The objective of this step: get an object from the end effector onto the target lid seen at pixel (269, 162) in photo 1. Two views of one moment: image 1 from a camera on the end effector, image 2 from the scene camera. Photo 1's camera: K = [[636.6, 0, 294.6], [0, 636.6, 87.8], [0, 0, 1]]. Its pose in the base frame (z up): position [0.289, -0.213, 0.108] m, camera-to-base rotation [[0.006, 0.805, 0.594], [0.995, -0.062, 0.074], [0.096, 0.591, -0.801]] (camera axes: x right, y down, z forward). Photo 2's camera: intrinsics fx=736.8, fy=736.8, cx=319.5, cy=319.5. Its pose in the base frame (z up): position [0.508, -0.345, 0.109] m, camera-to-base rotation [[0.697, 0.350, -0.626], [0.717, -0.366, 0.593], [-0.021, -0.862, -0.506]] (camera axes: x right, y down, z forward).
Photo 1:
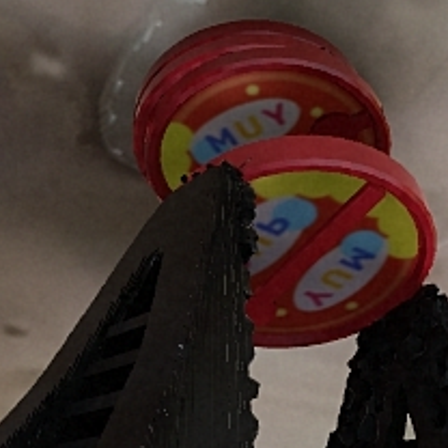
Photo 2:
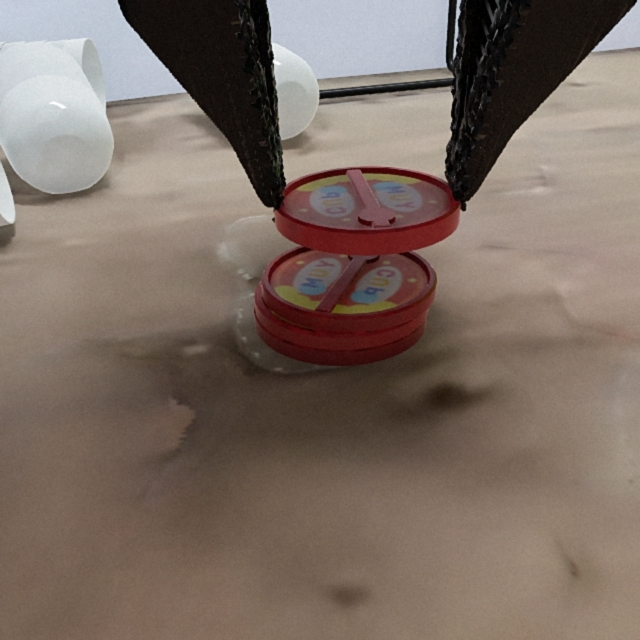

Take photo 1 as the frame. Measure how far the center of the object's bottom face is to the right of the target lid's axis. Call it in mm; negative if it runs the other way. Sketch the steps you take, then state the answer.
Leading end at (294, 239), target lid at (269, 162)
Gap along the axis ≈ 17.2 mm
Pushed straight on, it lands at (286, 174)
Its miss has a component of 15.4 px to the right
Scale that way ≈ 4.91 px/mm
Offset = 15.4 / 4.91 = 3.1 mm
Final answer: 3.1

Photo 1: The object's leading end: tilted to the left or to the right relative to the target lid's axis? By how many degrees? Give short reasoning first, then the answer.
Leading end at (294, 239)
10 mm back along its center line: (300, 284)
If it were straight, that would be at (300, 285)
The difference has a component of 0.1 px to the right
At about 5.84 px/mm, that's 0.1 / 5.84 = 0.0 mm
Its tail end leans asin(0.0 / 10) = 0° that way
Final answer: 0°

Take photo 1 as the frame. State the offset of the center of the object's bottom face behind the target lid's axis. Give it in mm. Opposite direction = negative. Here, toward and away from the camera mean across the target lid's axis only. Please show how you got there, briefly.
Photo 1: leading end at (294, 239), target lid at (269, 162)
Photo 2: leading end at (366, 217), target lid at (348, 273)
Let g be the gap along the axis, d the offset away from photo 1's camera, and s the offset to the right in photo 1
s ≈ 3.1 mm
In photo 1 it looks 14.5 mm out along the axis: 0.68 g + 0.73 d - 0.01 s = 14.5
In photo 2 it looks 15.3 mm out along the axis: 0.89 g - 0.29 d + 0.34 s = 15.3
Solving: g = 17.3 mm, d = 3.8 mm
Final answer: 3.8

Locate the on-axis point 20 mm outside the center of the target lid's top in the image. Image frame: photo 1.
(277, 240)

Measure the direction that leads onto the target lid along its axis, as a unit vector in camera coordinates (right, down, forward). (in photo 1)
[-0.10, -0.59, 0.80]

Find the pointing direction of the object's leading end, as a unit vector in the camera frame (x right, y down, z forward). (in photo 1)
[-0.10, -0.58, 0.81]

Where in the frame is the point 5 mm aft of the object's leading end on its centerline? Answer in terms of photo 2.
(366, 199)

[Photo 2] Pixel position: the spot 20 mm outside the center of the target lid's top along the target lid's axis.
(348, 207)

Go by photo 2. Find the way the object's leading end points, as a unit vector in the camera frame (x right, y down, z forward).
[0.03, 0.87, 0.50]

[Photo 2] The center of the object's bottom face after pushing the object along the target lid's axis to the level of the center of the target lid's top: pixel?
(365, 273)

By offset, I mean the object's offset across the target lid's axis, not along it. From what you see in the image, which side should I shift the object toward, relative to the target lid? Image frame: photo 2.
The left

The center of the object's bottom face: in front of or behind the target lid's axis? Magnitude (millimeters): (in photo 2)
0.0 mm
